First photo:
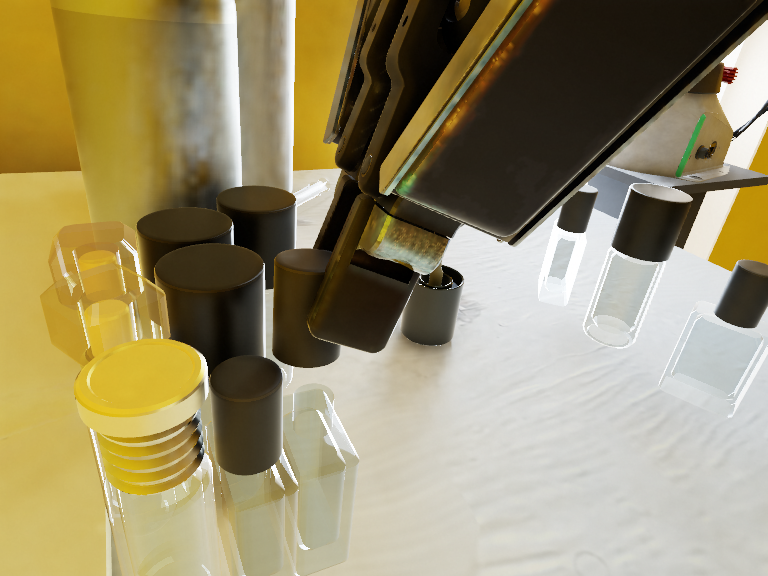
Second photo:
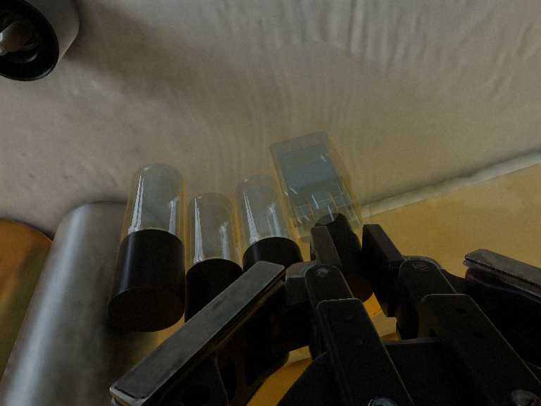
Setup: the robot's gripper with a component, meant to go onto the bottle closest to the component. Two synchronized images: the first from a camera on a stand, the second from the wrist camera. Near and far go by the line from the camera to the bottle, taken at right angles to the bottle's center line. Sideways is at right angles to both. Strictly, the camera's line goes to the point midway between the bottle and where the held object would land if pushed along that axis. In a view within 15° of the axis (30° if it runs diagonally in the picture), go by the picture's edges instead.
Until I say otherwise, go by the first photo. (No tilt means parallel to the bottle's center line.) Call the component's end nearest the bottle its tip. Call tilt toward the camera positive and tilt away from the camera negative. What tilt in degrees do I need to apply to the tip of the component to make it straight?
-6.7°

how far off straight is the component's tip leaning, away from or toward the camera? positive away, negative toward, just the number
-6.7°

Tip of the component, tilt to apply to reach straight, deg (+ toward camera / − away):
-6.7°

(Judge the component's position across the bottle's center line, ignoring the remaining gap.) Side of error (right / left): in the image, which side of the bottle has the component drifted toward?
Left

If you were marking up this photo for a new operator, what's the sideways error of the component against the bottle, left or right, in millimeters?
Left, 3 mm

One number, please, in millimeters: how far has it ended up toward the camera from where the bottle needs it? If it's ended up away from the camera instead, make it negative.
+2 mm
